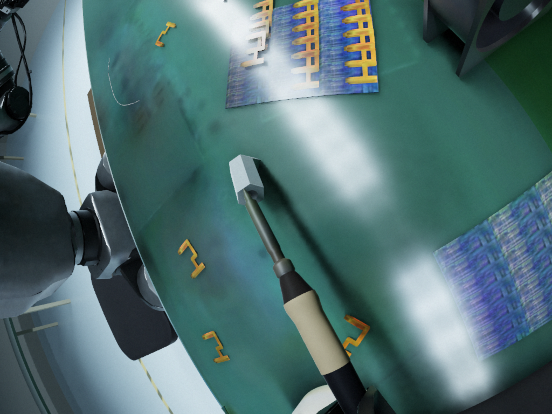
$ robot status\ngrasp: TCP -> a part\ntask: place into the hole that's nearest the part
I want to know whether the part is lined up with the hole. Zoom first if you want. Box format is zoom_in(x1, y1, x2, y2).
zoom_in(190, 130, 290, 230)
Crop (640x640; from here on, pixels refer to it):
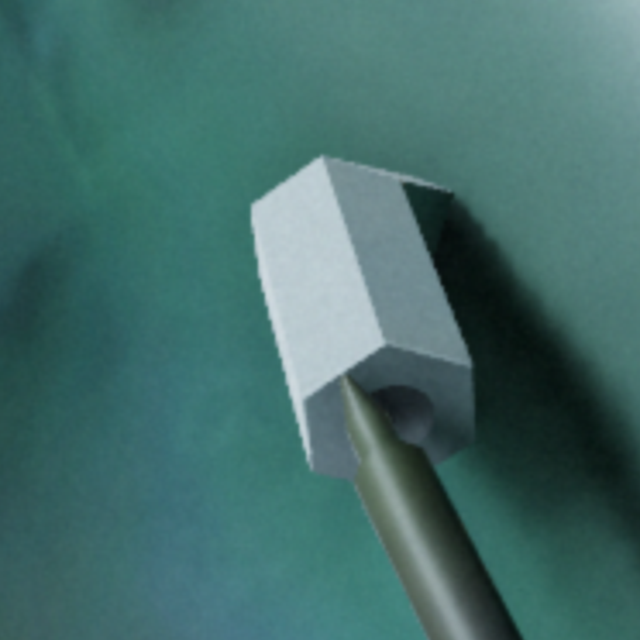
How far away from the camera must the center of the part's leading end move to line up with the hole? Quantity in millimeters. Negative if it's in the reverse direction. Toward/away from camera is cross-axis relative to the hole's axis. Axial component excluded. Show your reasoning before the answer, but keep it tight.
Leading end at (345, 378), hole at (391, 420)
Gap along the axis ≈ 0.9 mm
Pushed straight in, it lands at (343, 372)
Its miss has a component of 60.1 px nearer to the camera
Scale that way ≈ 7.25 px/mm
Offset = 60.1 / 7.25 = 8.3 mm
Answer: +8.3
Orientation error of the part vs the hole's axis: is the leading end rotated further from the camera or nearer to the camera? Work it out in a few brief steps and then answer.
If it were straight, the part would be seen about 40° from end-on
It's seen about 58° from end-on
Its back end leans 58 - 40 = 18° further from the camera, so its leading end points nearer to the camera
Answer: nearer
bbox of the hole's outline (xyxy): [347, 385, 435, 454]
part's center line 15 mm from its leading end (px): (402, 494)
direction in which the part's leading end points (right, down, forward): [-0.43, -0.79, 0.43]
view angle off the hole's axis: 42 degrees
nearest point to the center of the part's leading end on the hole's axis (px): (393, 425)
